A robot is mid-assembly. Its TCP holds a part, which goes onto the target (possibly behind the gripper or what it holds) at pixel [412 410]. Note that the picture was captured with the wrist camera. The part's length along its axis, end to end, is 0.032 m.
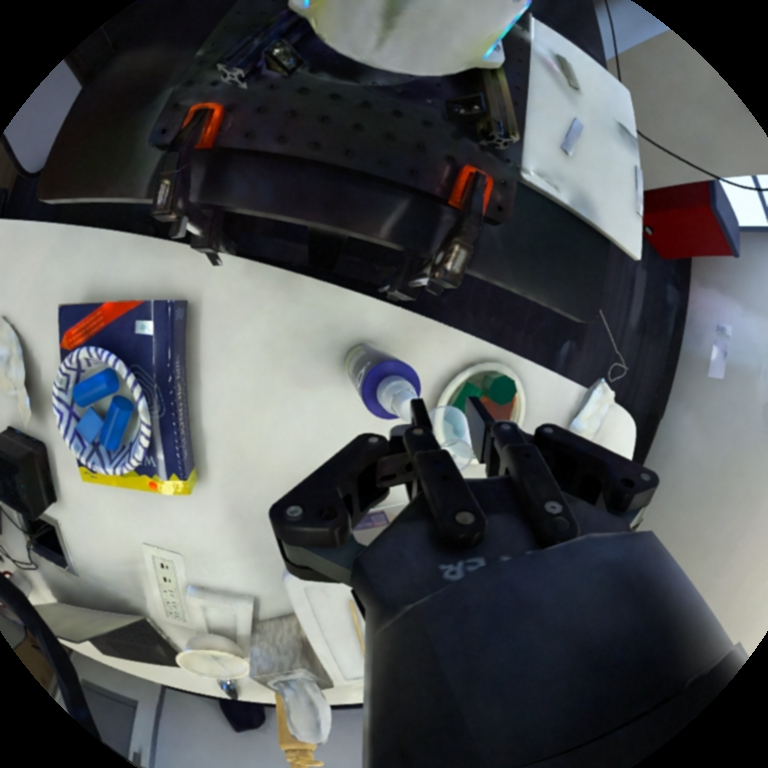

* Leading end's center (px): [444, 426]
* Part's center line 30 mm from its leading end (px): [453, 455]
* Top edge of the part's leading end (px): [446, 405]
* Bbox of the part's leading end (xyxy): [421, 405, 466, 446]
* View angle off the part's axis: 28 degrees
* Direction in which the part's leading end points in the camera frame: [0.03, -0.33, 0.94]
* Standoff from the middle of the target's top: 39.8 mm
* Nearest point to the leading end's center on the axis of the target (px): [434, 432]
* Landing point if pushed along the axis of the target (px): [420, 405]
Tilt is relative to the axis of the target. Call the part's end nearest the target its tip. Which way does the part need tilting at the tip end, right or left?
Left
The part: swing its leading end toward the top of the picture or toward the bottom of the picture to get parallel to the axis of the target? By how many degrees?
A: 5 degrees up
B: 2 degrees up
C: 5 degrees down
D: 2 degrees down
C
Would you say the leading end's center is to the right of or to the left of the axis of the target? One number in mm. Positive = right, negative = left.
5.4
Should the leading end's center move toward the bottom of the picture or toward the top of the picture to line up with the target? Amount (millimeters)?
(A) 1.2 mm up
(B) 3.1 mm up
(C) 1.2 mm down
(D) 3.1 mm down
D
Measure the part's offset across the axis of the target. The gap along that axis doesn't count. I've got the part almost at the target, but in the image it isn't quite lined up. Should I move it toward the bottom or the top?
bottom
